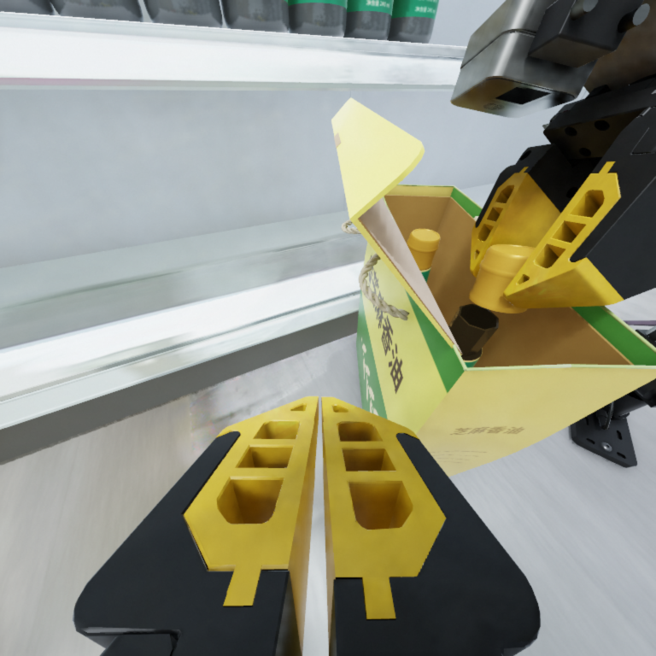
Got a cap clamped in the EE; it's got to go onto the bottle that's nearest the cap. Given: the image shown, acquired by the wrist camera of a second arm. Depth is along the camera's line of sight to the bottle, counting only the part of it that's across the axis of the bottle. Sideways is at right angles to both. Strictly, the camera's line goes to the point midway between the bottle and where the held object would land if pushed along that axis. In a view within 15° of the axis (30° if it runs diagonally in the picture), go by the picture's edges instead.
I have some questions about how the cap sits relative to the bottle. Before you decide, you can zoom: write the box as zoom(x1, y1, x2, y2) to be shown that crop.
zoom(430, 200, 570, 340)
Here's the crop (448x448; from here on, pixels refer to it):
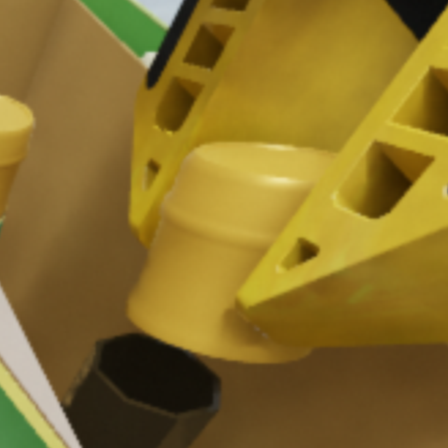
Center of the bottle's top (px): (156, 373)
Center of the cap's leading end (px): (214, 324)
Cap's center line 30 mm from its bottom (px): (277, 181)
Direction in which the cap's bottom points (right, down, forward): [0.00, 0.84, 0.54]
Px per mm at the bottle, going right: 5.0
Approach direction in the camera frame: [-0.01, 0.68, 0.73]
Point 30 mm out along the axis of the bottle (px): (231, 264)
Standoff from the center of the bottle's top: 0.0147 m
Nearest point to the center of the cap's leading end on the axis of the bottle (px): (190, 323)
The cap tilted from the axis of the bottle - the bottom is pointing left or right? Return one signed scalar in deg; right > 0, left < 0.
10
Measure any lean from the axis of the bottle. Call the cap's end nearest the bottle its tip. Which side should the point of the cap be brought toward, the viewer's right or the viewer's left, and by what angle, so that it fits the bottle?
The viewer's left, 10°
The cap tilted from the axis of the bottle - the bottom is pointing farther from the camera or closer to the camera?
Closer
